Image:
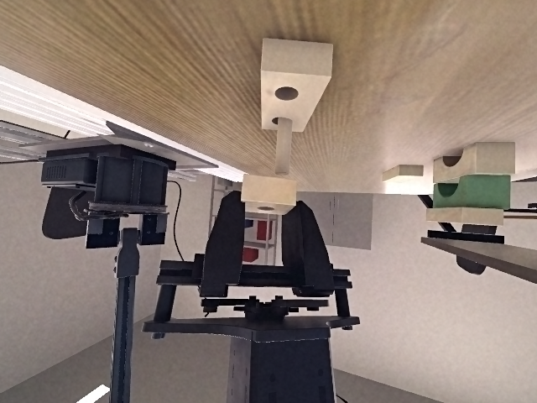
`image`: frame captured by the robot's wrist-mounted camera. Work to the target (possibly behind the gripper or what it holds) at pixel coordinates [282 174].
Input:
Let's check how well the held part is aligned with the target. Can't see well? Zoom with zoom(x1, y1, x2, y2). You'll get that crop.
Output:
zoom(220, 130, 320, 230)
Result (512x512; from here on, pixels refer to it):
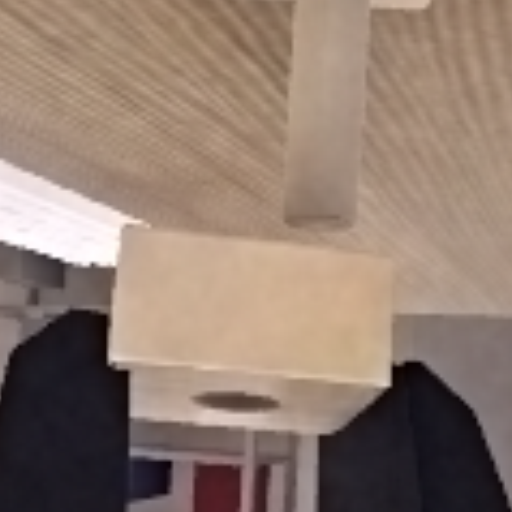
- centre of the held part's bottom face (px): (243, 280)
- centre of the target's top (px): (319, 225)
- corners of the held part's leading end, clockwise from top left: (118, 220), (399, 251), (339, 327), (115, 304)
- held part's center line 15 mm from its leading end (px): (234, 402)
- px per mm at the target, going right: 8.2
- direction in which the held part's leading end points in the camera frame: [0.06, -0.97, 0.25]
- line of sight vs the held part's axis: 71°
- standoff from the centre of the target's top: 8 mm
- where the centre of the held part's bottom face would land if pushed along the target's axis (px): (247, 218)

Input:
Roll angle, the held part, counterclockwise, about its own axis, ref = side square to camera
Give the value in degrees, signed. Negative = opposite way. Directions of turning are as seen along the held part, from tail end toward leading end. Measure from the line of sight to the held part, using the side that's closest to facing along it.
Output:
-6

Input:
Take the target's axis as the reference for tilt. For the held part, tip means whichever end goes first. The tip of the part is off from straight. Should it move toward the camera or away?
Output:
toward

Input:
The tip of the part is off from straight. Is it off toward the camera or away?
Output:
away

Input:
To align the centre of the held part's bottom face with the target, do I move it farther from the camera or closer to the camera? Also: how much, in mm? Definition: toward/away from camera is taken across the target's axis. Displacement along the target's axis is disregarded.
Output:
Hard to tell from this view: probably between 4 mm closer and 8 mm farther. I'd look again from closer, or from another side.

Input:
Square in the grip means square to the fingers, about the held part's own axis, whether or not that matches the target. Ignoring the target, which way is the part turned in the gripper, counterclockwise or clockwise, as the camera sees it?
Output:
It's turned counterclockwise in the gripper.

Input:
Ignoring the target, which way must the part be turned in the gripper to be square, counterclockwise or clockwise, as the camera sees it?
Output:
It must be turned clockwise in the gripper.
